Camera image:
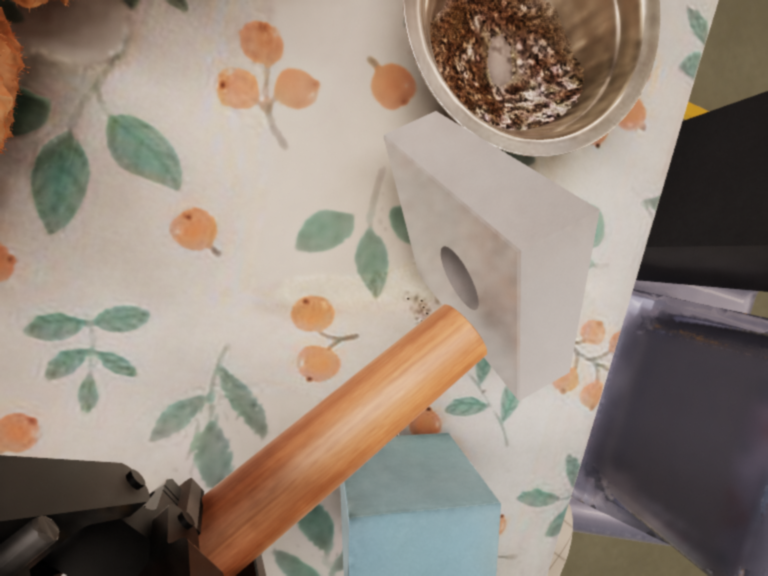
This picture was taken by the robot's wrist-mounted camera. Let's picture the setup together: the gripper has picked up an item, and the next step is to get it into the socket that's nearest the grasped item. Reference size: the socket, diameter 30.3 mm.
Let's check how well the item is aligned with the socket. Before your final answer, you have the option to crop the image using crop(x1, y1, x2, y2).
crop(200, 116, 660, 576)
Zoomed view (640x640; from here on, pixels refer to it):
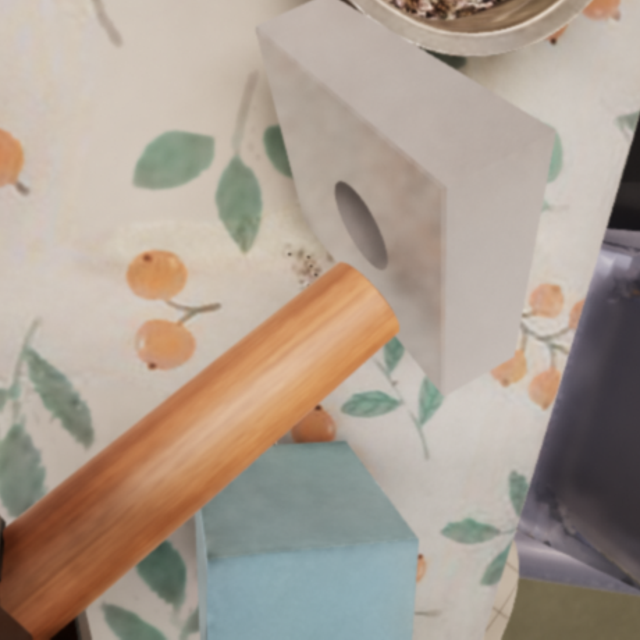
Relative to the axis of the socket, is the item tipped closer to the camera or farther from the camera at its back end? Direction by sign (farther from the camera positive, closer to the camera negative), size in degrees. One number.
-0.5
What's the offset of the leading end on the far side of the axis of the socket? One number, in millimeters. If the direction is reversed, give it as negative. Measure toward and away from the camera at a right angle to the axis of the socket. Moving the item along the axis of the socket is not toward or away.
-11.5
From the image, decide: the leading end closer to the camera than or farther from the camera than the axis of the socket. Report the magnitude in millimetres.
Closer, 11.5 mm
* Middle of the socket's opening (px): (360, 226)
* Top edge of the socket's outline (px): (336, 183)
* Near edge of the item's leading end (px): (381, 293)
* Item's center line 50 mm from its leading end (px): (227, 413)
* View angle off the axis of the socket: 73.0°
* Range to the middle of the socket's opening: 17.3 cm
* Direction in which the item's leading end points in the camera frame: [0.78, -0.61, 0.15]
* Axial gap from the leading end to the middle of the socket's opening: 11.2 mm
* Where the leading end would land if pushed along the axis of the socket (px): (402, 278)
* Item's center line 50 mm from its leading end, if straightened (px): (207, 382)
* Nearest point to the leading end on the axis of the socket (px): (328, 242)
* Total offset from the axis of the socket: 22.4 mm
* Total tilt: 11.1°
